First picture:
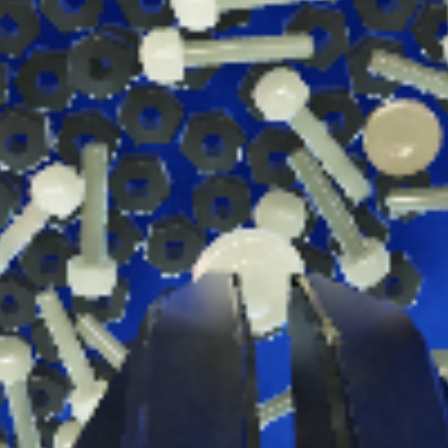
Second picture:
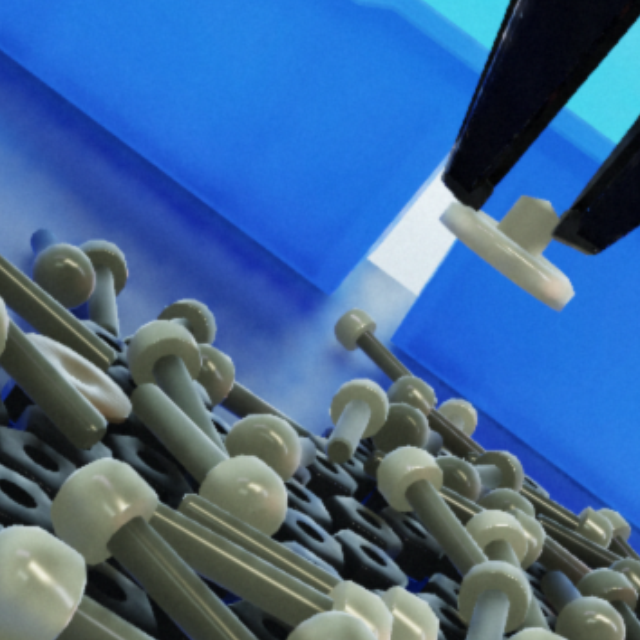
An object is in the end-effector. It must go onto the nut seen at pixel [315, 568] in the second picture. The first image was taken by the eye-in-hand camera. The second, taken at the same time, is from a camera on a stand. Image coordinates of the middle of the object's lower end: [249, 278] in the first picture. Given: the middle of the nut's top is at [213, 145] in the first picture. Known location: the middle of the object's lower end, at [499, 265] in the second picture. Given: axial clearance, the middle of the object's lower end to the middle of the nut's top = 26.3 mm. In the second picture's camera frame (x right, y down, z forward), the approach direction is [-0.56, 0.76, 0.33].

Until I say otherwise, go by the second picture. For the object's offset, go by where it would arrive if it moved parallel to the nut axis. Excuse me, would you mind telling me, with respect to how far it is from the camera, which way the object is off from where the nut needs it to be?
Too far from the camera

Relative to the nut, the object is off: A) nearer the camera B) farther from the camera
B

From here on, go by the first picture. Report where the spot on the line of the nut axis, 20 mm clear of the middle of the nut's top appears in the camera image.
[220, 212]

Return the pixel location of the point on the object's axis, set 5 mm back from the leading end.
[252, 301]

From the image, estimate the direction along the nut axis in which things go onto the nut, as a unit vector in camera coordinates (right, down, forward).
[0.04, -0.47, 0.88]

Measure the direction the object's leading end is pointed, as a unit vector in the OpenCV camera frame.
[0.05, -0.46, 0.89]

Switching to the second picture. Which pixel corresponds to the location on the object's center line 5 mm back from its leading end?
[542, 210]

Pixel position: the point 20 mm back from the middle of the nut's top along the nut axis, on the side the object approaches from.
[477, 363]

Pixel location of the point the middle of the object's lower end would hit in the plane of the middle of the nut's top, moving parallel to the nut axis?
[292, 532]

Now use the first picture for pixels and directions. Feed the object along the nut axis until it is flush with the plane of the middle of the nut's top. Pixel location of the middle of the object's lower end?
[234, 180]

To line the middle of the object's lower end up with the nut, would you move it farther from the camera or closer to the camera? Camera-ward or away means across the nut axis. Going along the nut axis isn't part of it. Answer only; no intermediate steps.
closer

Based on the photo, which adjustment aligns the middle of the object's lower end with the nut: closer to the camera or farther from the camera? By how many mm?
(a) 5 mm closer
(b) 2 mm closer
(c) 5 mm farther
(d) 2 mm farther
a
